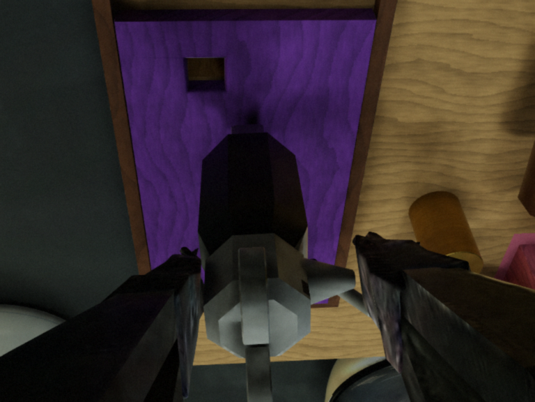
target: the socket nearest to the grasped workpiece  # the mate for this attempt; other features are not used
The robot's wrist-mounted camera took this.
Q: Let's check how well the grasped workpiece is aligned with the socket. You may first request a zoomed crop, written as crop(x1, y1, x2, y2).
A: crop(70, 20, 320, 270)
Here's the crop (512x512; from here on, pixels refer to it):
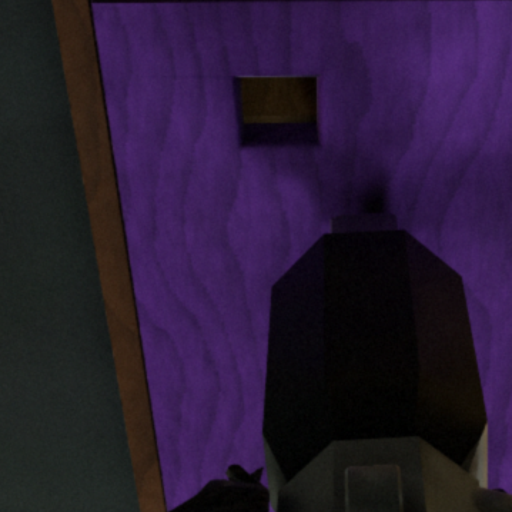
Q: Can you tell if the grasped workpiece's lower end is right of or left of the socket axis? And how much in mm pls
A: Right, 11.8 mm
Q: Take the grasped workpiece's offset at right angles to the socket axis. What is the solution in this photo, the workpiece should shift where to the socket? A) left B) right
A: A
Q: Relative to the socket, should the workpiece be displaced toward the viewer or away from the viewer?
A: Toward the viewer
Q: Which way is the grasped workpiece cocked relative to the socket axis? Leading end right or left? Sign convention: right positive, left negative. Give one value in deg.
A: +1.2
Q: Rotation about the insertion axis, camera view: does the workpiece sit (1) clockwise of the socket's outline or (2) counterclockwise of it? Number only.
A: 2
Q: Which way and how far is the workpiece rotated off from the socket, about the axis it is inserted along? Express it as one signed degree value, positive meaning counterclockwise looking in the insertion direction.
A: +3.2°
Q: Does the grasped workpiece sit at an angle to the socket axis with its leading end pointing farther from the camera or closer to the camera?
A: Farther
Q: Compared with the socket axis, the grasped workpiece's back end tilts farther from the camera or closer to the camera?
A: Closer
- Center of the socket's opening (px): (278, 113)
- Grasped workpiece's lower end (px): (364, 233)
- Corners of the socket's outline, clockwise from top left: (236, 78), (319, 78), (319, 146), (240, 147)
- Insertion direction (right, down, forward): [-0.07, -0.71, 0.70]
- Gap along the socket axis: 3.3 mm
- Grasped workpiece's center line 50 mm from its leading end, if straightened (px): (384, 485)
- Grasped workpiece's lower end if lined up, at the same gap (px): (279, 126)
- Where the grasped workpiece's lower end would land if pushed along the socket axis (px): (363, 220)
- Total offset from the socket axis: 23.5 mm
